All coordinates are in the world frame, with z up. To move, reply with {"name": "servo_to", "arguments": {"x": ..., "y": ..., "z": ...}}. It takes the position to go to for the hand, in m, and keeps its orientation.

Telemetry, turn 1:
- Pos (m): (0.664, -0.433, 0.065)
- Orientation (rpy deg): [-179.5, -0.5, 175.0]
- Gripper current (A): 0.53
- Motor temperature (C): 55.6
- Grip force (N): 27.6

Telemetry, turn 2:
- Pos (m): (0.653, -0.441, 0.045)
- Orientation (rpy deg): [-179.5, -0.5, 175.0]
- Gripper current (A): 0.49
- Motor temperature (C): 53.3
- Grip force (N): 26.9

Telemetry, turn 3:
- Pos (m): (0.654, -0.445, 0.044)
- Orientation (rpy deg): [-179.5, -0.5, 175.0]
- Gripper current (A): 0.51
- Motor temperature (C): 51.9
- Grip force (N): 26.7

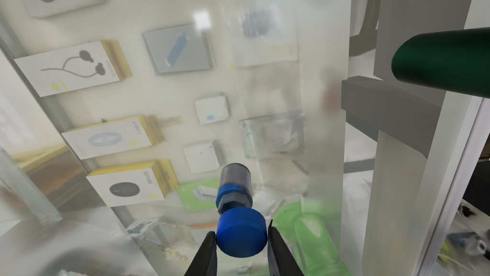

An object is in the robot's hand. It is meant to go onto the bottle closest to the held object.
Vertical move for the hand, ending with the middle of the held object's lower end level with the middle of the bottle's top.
{"name": "servo_to", "arguments": {"x": 0.654, "y": -0.445, "z": 0.027}}
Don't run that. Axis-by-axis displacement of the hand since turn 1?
(-0.010, -0.012, -0.021)
